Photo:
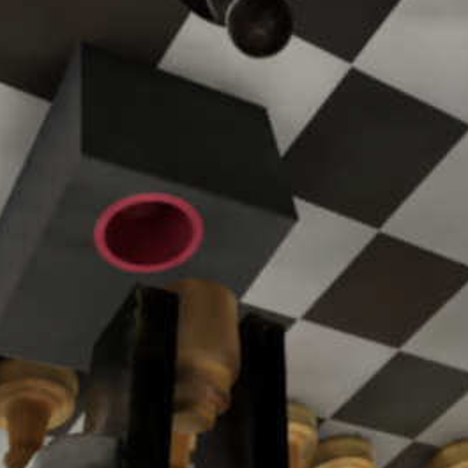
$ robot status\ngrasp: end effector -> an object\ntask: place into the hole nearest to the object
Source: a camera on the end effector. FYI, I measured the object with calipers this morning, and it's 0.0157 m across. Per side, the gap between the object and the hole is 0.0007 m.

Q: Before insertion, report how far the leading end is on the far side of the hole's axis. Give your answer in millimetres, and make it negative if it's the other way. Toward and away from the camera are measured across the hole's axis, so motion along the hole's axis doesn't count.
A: 0.6
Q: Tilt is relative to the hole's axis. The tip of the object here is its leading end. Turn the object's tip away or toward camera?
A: away
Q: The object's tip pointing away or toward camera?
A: toward
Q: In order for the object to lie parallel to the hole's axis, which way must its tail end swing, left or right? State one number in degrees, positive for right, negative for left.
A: 9
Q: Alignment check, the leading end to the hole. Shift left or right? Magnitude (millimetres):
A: Left, 7.1 mm
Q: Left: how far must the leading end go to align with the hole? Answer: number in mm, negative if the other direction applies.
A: 7.1
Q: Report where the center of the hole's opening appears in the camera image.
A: (149, 234)
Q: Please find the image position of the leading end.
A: (195, 300)
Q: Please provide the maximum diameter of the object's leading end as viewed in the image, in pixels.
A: 82 px
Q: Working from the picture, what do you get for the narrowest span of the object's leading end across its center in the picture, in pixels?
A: 46 px
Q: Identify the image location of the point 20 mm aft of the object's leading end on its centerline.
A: (191, 403)
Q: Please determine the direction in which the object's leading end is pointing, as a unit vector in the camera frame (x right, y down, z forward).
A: [-0.01, -0.73, 0.68]
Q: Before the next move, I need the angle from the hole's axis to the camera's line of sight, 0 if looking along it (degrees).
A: 44°
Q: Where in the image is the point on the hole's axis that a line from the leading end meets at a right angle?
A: (155, 303)
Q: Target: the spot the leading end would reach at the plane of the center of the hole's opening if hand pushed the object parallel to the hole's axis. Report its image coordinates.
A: (186, 231)
